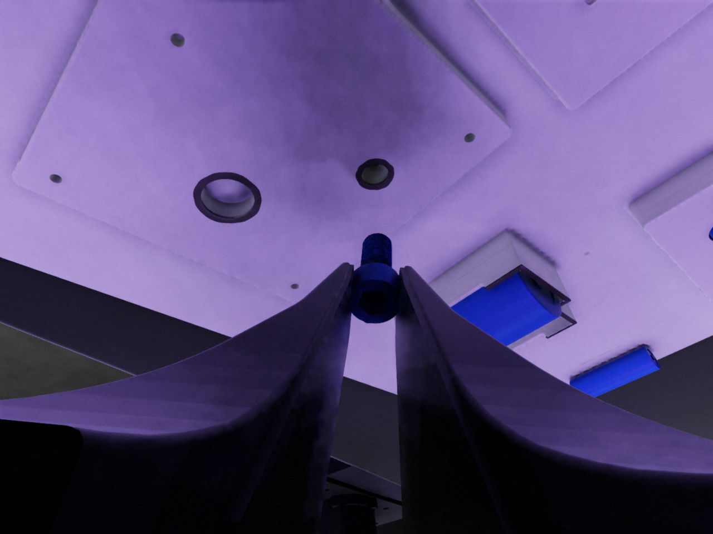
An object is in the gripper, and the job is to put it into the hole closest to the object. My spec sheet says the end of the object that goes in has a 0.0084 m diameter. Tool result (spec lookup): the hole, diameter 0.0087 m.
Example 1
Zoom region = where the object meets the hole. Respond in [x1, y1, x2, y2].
[190, 90, 460, 360]
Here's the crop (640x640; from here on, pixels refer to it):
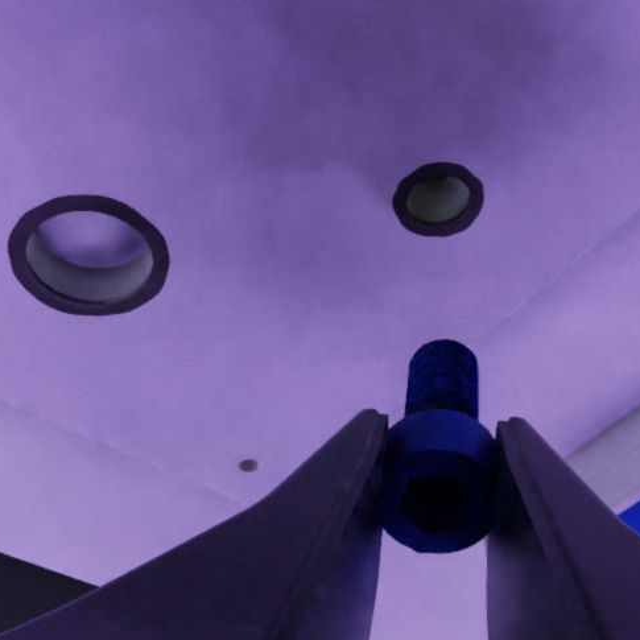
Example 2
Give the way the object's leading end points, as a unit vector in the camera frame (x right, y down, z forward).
[0.06, -0.52, 0.85]
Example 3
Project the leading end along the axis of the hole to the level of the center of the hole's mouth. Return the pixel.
[413, 201]
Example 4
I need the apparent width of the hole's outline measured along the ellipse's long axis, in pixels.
64 px
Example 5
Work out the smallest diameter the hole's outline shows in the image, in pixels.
50 px
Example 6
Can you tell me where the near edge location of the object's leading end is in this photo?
[438, 336]
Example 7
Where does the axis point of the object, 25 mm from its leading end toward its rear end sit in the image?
[437, 485]
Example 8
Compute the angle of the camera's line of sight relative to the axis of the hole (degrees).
39.1 degrees
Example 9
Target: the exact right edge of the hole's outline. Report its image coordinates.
[470, 194]
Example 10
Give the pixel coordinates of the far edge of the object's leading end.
[448, 397]
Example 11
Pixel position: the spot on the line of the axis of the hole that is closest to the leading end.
[473, 366]
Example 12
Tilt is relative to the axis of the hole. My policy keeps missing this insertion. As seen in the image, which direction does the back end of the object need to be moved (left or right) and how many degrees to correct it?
Right, 6.2 degrees
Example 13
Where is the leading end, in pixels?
[443, 367]
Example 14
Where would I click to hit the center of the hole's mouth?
[438, 201]
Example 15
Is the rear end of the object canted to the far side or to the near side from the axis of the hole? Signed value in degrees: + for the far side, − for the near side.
-19.1
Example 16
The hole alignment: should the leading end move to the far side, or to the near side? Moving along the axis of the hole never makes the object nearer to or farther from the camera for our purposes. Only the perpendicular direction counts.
far side
